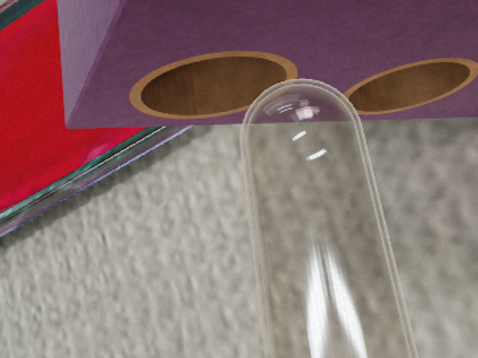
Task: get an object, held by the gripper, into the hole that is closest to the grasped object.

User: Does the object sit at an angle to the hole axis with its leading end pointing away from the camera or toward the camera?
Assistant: away

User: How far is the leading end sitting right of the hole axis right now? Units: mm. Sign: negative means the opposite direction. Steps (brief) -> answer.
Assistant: Leading end at [292, 88], hole at [215, 88]
Gap along the axis ≈ 2.7 mm
Pushed straight in, it lands at [289, 74]
Its miss has a component of 75.4 px right
Scale that way ≈ 5.84 px/mm
Offset = 75.4 / 5.84 = 12.9 mm
=> 12.9

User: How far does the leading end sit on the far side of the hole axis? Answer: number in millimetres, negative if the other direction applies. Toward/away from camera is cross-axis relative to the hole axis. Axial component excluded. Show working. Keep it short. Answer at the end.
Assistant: Leading end at [292, 88], hole at [215, 88]
Gap along the axis ≈ 2.7 mm
Pushed straight in, it lands at [289, 74]
Its miss has a component of 0.3 px toward the camera
Scale that way ≈ 2.16 px/mm
Offset = 0.3 / 2.16 = 0.1 mm
=> -0.1

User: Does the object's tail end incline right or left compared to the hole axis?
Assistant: left

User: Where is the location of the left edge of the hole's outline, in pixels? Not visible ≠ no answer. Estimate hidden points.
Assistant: [142, 102]

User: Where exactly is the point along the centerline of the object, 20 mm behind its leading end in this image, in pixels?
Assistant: [312, 198]

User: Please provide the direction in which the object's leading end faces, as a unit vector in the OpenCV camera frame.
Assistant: [-0.13, -0.83, 0.54]

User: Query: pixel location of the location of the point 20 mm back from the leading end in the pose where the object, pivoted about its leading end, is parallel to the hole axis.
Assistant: [317, 204]

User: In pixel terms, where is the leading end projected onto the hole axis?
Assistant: [217, 103]
